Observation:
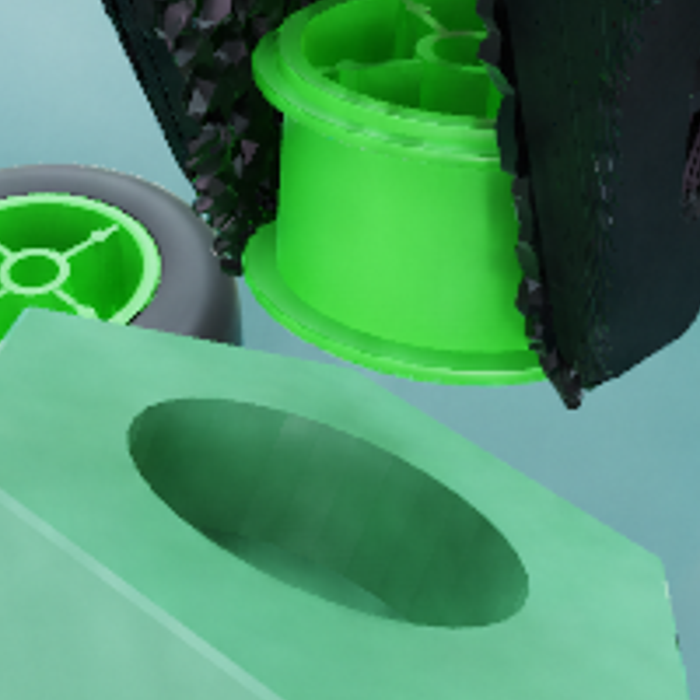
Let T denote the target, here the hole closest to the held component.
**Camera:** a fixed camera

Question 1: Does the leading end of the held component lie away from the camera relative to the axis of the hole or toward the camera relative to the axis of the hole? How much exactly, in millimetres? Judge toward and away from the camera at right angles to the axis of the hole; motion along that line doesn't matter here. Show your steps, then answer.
Leading end at (449, 292), hole at (327, 504)
Gap along the axis ≈ 19.9 mm
Pushed straight in, it lands at (362, 498)
Its miss has a component of 19.6 px away from the camera
Scale that way ≈ 4.41 px/mm
Offset = 19.6 / 4.41 = 4.4 mm
Answer: away, 4.4 mm
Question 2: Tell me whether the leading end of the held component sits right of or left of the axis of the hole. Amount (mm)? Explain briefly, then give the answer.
Leading end at (449, 292), hole at (327, 504)
Gap along the axis ≈ 19.9 mm
Pushed straight in, it lands at (362, 498)
Its miss has a component of 29.2 px right
Scale that way ≈ 11.95 px/mm
Offset = 29.2 / 11.95 = 2.4 mm
Answer: right, 2.4 mm
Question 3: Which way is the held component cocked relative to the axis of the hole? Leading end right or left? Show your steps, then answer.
Leading end at (449, 292)
20 mm back along its center line: (469, 70)
If it were straight, that would be at (541, 72)
The difference has a component of 66.8 px left
At about 12.64 px/mm, that's 66.8 / 12.64 = 5.3 mm
Its back end leans asin(5.3 / 20) = 15° that way, so its leading end points right
Answer: right
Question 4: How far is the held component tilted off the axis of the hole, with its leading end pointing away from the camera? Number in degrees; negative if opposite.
13
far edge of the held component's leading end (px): (471, 205)
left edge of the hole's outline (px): (133, 418)
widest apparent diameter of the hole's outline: 433 px
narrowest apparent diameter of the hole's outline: 163 px
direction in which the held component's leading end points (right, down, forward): [-0.02, 0.91, 0.41]
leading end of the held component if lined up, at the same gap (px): (415, 293)
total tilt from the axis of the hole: 20°
